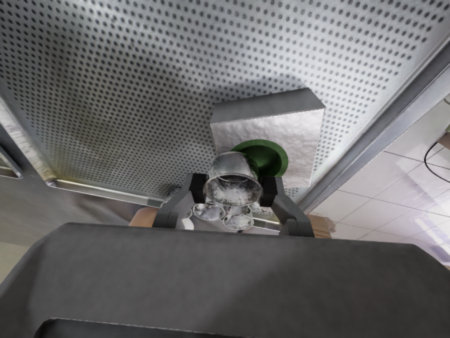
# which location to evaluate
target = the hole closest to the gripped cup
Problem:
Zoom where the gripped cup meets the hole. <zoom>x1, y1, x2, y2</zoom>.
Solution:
<zoom>180, 60, 350, 230</zoom>
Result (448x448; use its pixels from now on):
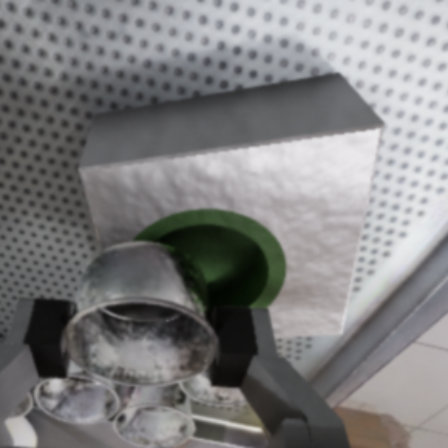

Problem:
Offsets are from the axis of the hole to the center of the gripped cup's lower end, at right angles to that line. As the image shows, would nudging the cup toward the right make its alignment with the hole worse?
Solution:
No

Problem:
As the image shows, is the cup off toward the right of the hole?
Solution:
No

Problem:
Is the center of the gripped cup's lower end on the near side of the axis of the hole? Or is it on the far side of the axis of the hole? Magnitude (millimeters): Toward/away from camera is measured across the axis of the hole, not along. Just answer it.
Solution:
Near side, 1.8 mm

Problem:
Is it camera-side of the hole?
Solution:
Yes.

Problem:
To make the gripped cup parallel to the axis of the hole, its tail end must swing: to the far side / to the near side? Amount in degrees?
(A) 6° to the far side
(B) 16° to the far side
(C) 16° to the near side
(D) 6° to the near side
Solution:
D

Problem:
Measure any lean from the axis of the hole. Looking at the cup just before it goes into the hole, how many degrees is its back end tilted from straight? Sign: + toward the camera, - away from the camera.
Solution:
-6°
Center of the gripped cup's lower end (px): (142, 284)
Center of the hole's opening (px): (200, 278)
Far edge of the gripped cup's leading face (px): (146, 322)
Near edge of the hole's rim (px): (203, 224)
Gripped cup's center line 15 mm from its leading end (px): (140, 323)
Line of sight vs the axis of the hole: 42°
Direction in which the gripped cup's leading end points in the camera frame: [0.07, -0.75, 0.66]
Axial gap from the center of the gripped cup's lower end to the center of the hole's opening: 4.6 mm
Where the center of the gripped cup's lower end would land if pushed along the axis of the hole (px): (143, 275)
